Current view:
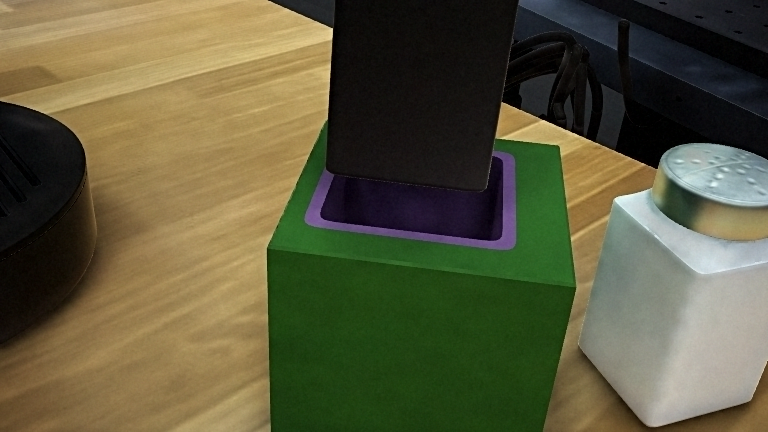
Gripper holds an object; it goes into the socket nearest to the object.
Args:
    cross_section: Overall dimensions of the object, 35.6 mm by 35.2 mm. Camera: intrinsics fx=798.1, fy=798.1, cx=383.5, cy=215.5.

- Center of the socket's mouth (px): [417, 185]
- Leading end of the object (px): [409, 153]
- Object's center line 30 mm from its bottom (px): [424, 27]
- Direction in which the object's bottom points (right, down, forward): [-0.09, 0.86, 0.49]
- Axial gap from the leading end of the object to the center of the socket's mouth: 7.9 mm
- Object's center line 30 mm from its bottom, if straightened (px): [420, 29]
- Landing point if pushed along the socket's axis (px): [407, 183]
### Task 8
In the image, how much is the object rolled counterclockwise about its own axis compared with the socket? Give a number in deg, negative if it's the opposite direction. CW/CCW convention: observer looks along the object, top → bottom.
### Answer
2
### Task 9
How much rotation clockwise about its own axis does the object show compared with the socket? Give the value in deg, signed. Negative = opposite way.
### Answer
-2
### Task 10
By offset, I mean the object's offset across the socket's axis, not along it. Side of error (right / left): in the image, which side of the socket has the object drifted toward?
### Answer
Left
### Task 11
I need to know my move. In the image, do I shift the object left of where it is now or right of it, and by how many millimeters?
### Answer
Right of it, 2.5 mm
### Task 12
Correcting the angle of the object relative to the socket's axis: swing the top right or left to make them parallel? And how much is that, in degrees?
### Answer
Left, 1°
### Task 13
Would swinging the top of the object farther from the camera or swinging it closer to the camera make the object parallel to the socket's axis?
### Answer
Closer
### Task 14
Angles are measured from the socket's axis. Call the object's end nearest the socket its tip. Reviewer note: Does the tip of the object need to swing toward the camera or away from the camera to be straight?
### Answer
The tip needs to swing 3° away from the camera.
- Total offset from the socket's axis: 2.7 mm
